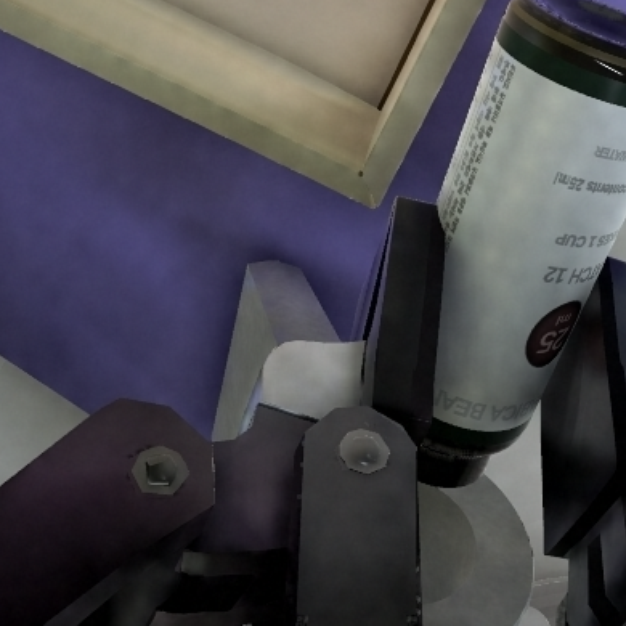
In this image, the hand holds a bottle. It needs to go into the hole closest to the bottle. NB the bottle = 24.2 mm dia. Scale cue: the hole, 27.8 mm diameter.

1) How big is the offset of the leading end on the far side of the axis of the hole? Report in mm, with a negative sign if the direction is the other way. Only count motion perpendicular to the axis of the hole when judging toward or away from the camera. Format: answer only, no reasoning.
-2.6
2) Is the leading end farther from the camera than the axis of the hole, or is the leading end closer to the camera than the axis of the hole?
closer
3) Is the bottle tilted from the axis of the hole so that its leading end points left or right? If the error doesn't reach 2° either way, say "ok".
ok
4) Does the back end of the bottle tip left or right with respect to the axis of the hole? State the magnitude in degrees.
right, 1°
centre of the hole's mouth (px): (399, 534)
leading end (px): (432, 444)
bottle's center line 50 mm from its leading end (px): (547, 164)
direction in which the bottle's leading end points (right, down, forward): [-0.32, 0.84, 0.45]
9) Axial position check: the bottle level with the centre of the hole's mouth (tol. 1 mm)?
no
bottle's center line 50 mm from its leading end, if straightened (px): (536, 169)
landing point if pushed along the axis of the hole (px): (394, 545)
